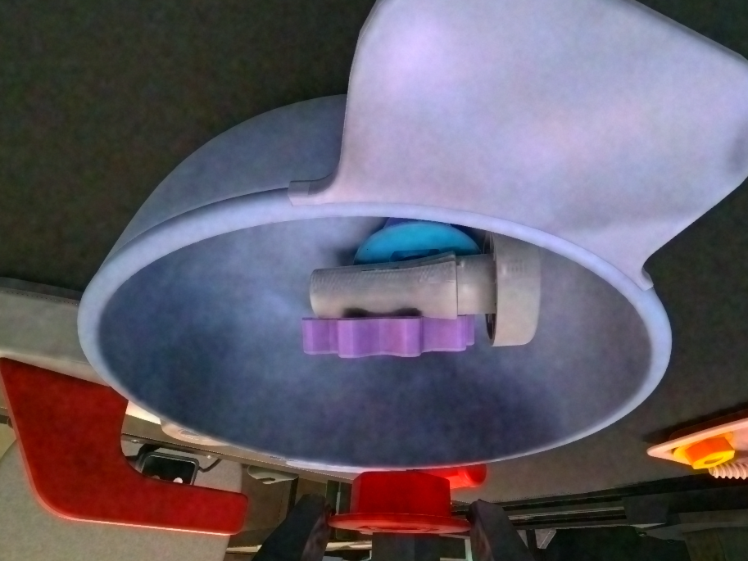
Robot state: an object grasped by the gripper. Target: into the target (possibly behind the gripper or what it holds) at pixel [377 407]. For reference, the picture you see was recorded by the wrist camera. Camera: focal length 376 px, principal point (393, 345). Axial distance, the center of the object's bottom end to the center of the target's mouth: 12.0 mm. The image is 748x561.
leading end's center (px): (399, 479)
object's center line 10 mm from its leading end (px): (399, 519)
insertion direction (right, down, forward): [0.03, -0.86, 0.51]
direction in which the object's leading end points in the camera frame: [0.03, -0.87, 0.49]
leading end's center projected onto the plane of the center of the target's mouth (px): (400, 436)
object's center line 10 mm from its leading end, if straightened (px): (399, 519)

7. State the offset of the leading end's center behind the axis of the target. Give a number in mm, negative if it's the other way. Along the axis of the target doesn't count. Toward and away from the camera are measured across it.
22.1

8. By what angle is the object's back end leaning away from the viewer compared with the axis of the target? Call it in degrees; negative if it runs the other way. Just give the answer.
1

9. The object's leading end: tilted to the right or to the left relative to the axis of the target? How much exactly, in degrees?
0°
